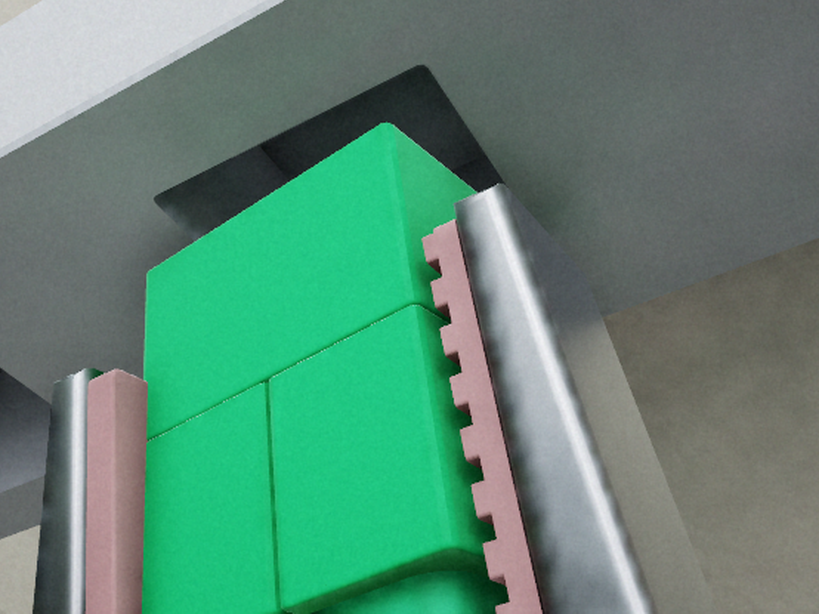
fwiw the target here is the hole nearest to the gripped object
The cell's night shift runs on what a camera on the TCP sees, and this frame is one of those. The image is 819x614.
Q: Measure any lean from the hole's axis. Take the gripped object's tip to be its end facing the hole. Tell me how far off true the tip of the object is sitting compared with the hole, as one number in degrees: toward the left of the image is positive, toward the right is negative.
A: 6°
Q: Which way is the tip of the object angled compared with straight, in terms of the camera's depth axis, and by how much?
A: Toward the camera, 9°
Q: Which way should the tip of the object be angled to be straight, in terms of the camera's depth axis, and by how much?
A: Away from the camera, 9°
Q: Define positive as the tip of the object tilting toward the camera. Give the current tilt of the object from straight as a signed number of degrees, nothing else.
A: 9
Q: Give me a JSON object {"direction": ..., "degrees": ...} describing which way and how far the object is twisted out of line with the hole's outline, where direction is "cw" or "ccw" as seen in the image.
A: {"direction": "ccw", "degrees": 8}
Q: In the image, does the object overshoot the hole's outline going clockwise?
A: No.
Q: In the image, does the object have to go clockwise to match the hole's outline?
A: Yes.
